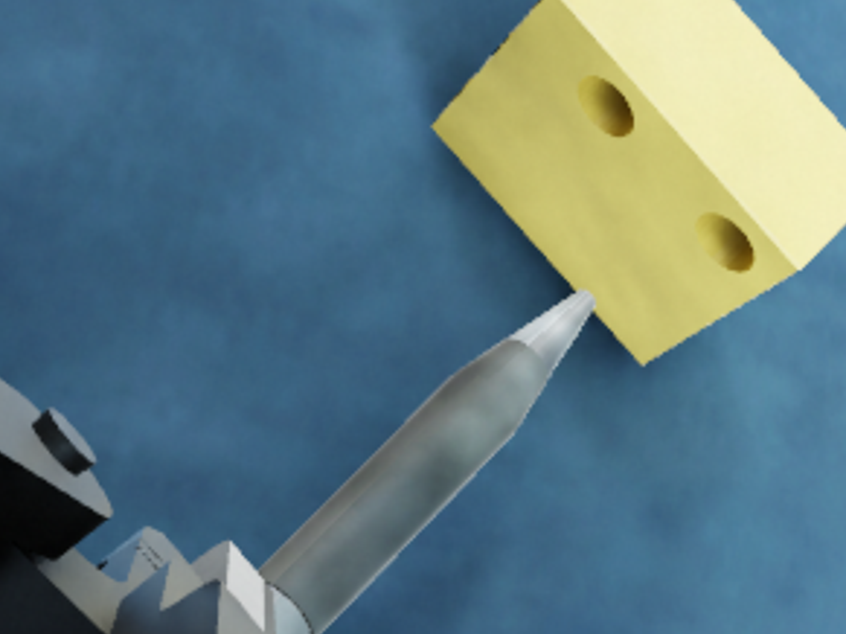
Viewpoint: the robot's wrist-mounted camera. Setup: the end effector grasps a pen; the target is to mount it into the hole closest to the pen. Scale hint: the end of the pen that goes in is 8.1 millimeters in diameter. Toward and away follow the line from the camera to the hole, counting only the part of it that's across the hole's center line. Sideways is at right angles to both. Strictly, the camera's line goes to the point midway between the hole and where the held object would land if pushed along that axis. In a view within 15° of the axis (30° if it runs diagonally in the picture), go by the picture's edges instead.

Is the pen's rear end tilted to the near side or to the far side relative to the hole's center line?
near side
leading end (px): (586, 298)
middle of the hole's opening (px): (724, 242)
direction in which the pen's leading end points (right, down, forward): [0.55, -0.55, 0.63]
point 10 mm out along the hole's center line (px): (678, 288)

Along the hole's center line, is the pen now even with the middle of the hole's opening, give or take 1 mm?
no
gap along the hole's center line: 22.2 mm
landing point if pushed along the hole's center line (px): (694, 196)
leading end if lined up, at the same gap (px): (618, 346)
